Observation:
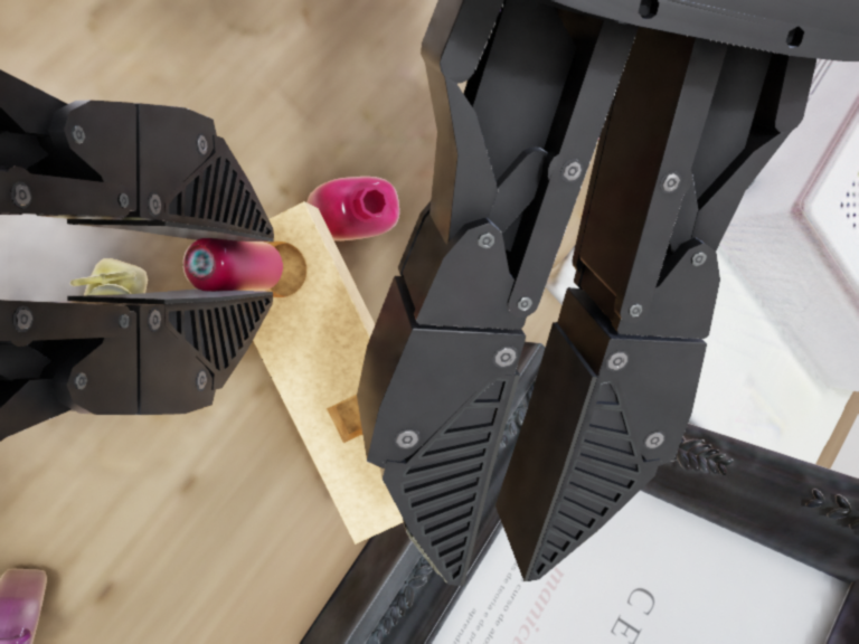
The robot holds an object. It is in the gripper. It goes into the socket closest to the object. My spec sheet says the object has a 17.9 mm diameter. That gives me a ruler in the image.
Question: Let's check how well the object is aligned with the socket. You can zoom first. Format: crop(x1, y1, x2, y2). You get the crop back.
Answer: crop(170, 180, 350, 360)
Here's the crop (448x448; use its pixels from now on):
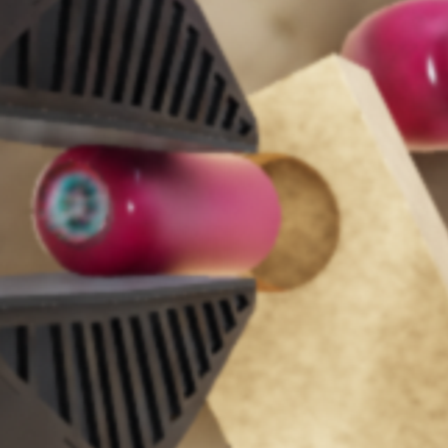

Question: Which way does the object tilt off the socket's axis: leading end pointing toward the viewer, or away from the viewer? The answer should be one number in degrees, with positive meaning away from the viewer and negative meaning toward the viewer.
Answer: -13

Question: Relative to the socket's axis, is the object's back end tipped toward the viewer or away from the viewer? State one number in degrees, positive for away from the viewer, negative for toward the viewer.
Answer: 13

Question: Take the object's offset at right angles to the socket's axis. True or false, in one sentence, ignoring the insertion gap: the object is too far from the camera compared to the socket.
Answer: True, it is too far from the camera.

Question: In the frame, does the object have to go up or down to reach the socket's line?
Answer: It has to go down in the frame.

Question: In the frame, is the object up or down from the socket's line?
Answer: It's up from the line in the frame.

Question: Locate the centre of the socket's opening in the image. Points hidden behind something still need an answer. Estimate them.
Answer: [270, 222]

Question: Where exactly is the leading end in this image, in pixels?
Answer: [227, 214]

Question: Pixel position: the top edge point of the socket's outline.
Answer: [271, 152]

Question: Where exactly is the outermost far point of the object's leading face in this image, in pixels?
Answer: [173, 213]

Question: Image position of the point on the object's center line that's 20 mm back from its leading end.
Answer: [152, 212]

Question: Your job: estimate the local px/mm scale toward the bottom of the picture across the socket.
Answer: 6.6

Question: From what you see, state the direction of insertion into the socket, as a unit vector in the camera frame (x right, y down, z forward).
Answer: [0.03, -0.08, 1.00]

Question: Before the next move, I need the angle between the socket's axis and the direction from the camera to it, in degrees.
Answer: 15

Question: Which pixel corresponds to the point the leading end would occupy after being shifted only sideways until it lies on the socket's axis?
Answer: [261, 222]

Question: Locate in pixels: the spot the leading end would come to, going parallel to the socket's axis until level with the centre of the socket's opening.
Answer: [238, 215]

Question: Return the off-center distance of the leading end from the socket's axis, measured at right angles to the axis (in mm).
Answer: 5.1
